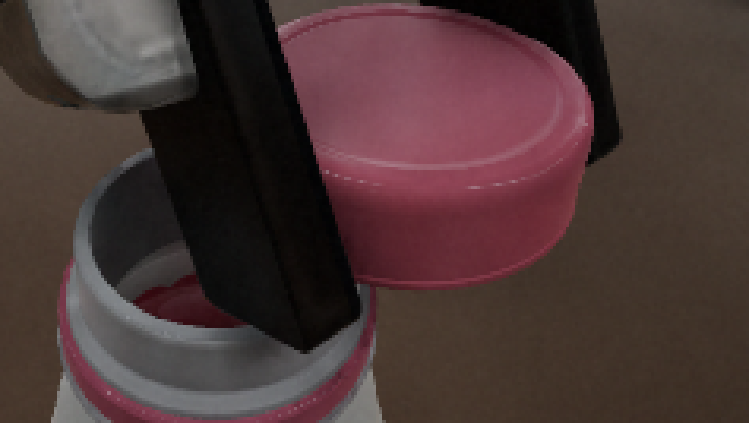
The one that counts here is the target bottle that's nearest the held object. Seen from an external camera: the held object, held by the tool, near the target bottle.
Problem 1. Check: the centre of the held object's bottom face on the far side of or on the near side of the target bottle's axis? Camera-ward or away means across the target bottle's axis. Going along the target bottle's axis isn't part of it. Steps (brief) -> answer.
Bottom at (397, 162), target bottle at (221, 219)
Gap along the axis ≈ 6.5 mm
Pushed straight on, it lands at (389, 202)
Its miss has a component of 37.4 px to the far side
Scale that way ≈ 5.65 px/mm
Offset = 37.4 / 5.65 = 6.6 mm
Answer: far side
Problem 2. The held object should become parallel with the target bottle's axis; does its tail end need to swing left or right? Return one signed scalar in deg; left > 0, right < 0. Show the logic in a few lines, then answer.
Bottom at (397, 162)
10 mm back along its center line: (404, 92)
If it were straight, that would be at (411, 94)
The difference has a component of 6.9 px left
At about 8.99 px/mm, that's 6.9 / 8.99 = 0.8 mm
Its tail end leans asin(0.8 / 10) = 5° that way, so its bottom points right
Answer: -5
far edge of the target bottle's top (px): (244, 132)
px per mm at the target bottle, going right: 8.3
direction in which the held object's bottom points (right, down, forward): [0.01, 0.83, 0.56]
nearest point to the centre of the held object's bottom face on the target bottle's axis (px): (222, 179)
